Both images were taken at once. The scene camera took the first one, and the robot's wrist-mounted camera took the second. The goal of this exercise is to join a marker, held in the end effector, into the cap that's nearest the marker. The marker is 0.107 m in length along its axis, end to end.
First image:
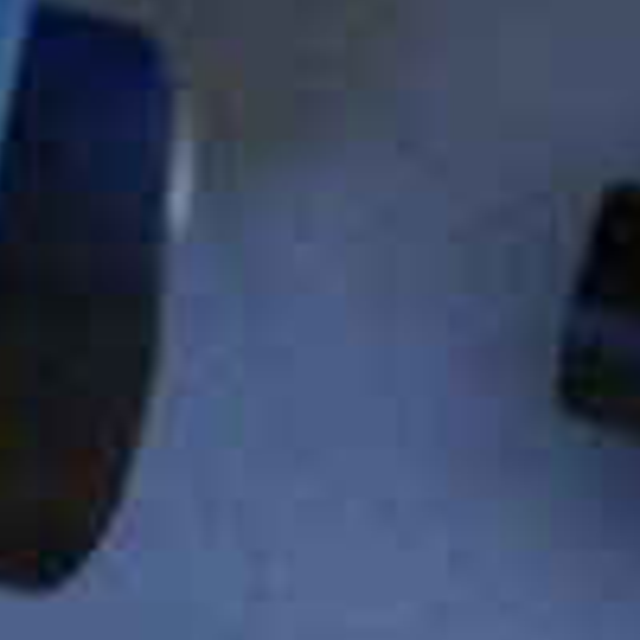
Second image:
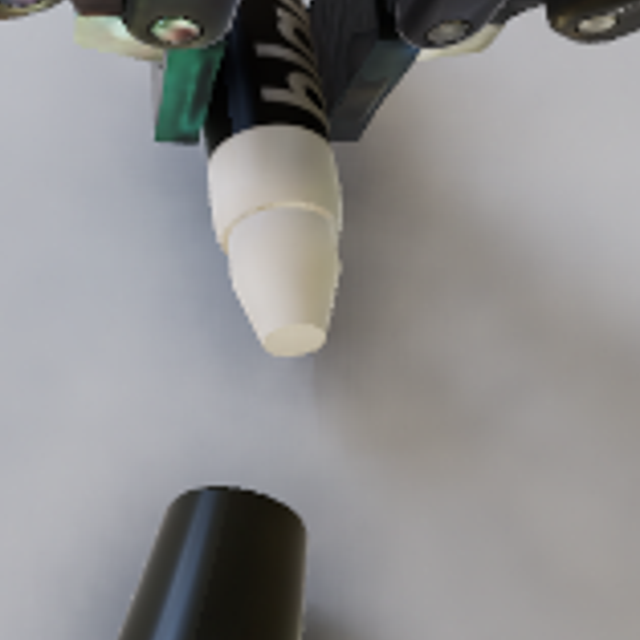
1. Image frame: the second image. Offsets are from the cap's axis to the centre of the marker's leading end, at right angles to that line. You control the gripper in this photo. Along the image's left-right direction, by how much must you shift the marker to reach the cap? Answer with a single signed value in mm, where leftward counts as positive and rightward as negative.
+2.6 mm
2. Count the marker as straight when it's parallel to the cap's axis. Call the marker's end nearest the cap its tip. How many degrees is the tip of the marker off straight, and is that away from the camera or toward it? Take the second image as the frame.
10°, away from the camera
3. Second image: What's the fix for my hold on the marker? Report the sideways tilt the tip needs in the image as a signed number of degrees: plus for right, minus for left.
-14°
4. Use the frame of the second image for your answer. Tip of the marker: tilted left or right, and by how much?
Right by 14°
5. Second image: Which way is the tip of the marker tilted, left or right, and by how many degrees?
Right, 14 degrees
